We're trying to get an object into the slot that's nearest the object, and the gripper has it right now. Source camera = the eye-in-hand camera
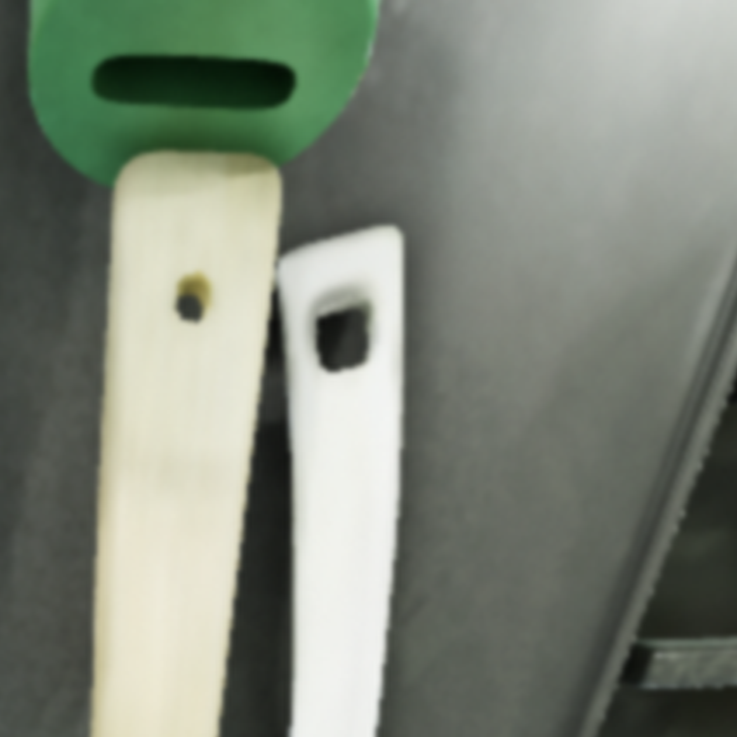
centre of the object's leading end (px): [199, 165]
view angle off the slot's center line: 58°
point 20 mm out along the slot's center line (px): [179, 266]

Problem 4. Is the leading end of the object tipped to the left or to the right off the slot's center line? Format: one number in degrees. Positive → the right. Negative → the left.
-1

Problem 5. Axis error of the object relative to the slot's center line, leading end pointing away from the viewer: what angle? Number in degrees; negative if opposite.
1

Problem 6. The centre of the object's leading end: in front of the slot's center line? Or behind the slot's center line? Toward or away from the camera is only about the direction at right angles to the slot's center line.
behind

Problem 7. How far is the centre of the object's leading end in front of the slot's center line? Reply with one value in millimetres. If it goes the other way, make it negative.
-12.5
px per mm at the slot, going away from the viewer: 6.1

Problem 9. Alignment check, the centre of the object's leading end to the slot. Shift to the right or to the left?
left
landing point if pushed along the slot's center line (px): [201, 150]
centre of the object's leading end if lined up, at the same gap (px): [192, 99]
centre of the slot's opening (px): [193, 82]
